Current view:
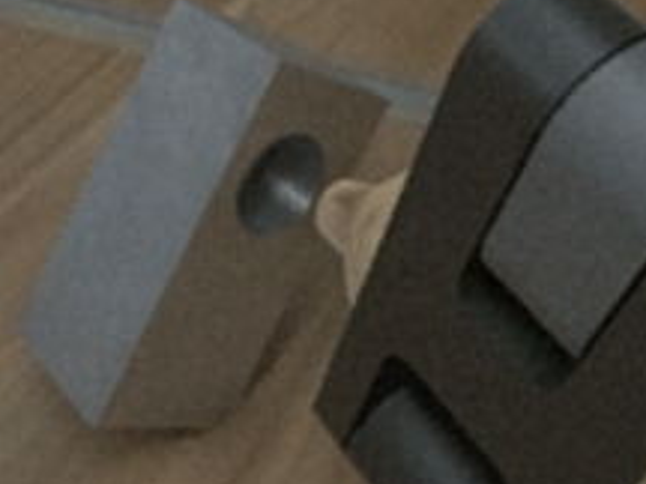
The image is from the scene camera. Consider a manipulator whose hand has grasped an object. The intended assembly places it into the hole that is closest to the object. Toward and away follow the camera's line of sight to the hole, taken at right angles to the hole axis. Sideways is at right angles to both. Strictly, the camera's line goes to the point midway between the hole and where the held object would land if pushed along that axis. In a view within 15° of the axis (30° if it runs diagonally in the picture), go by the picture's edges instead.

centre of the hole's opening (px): [281, 184]
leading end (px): [335, 206]
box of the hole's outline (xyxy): [235, 133, 324, 235]
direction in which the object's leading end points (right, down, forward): [-0.59, -0.22, 0.78]

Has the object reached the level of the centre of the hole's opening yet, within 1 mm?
no
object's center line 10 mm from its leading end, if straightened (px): [370, 232]
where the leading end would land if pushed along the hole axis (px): [296, 177]

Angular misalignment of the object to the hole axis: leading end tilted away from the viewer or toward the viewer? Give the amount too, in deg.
7° away

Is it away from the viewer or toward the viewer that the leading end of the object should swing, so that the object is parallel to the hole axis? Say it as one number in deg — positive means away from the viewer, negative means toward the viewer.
-7

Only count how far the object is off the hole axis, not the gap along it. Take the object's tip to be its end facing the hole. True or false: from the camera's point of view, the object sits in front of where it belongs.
False

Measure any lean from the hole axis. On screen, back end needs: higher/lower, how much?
Lower, 6°

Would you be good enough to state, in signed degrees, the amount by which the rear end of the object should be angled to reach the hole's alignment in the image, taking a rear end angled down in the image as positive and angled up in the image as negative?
+6°

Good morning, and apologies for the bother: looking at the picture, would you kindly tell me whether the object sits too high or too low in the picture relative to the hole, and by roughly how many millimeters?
Too high, by 3.0 mm

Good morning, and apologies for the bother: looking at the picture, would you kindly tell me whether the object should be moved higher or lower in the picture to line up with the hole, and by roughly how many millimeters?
Lower, by 3.0 mm
